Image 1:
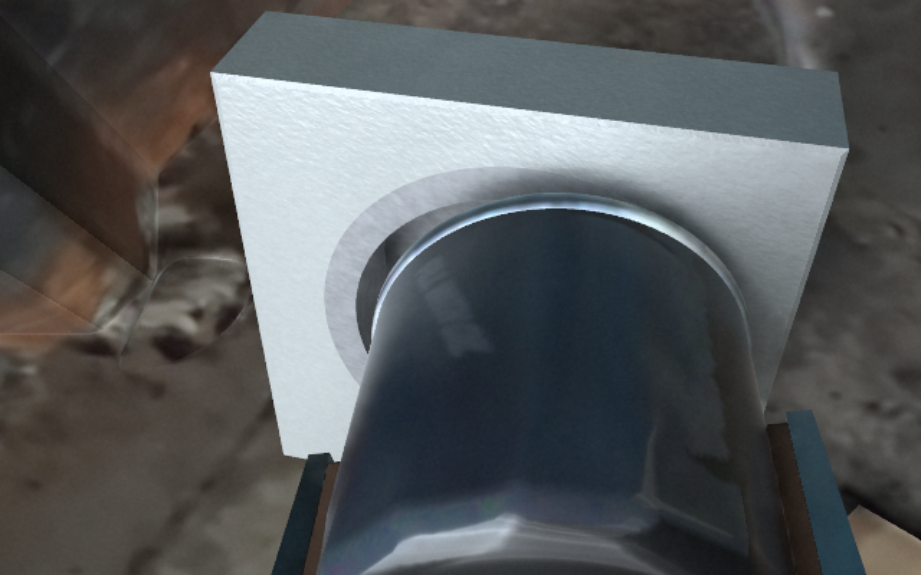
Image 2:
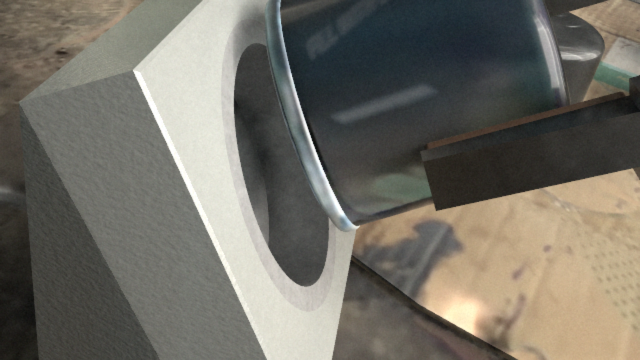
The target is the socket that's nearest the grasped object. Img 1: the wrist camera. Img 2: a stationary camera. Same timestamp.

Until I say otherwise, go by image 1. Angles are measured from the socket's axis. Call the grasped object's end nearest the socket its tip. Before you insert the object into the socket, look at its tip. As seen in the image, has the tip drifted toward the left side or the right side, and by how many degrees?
The left side, 7 degrees
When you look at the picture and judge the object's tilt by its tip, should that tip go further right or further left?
The tip should go further right.
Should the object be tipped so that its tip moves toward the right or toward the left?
Its tip should move toward the right.
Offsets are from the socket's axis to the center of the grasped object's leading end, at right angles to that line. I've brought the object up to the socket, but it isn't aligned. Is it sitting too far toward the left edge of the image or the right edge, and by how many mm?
The right edge, 6.6 mm
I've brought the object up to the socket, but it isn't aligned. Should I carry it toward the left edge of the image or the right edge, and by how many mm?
The left edge, 6.6 mm
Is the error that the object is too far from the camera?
No
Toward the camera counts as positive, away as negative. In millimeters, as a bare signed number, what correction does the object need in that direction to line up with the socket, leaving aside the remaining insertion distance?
-9.9
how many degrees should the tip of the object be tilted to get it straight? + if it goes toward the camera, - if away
+3°
